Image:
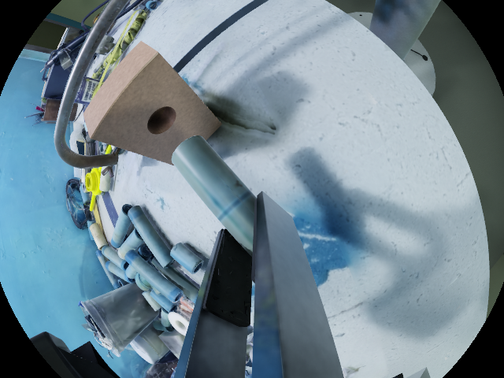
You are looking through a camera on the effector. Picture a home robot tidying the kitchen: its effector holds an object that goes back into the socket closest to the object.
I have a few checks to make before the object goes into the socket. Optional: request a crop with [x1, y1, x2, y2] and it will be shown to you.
[120, 30, 350, 260]
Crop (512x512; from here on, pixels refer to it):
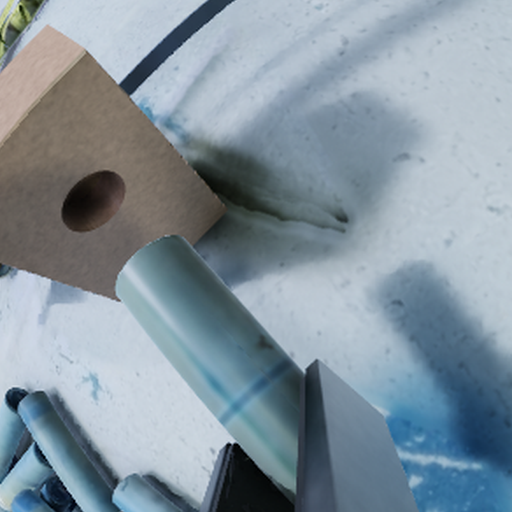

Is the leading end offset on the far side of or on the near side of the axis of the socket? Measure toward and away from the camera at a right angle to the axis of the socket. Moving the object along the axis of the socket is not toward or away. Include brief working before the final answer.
Leading end at (150, 267), socket at (94, 202)
Gap along the axis ≈ 42.2 mm
Pushed straight in, it lands at (83, 188)
Its miss has a component of 17.7 px to the near side
Scale that way ≈ 2.03 px/mm
Offset = 17.7 / 2.03 = 8.7 mm
Final answer: near side

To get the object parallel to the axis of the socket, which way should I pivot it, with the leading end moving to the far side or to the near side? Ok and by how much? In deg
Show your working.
If it were straight, the object would be seen about 57° from end-on
It's seen about 63° from end-on
Its rear end leans 63 - 57 = 6° to the far side, so its leading end points to the near side
Final answer: far side, 6 degrees
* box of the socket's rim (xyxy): [61, 170, 125, 232]
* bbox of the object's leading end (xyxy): [114, 233, 185, 298]
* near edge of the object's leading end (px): (136, 250)
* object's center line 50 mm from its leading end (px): (270, 407)
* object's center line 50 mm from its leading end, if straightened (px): (273, 403)
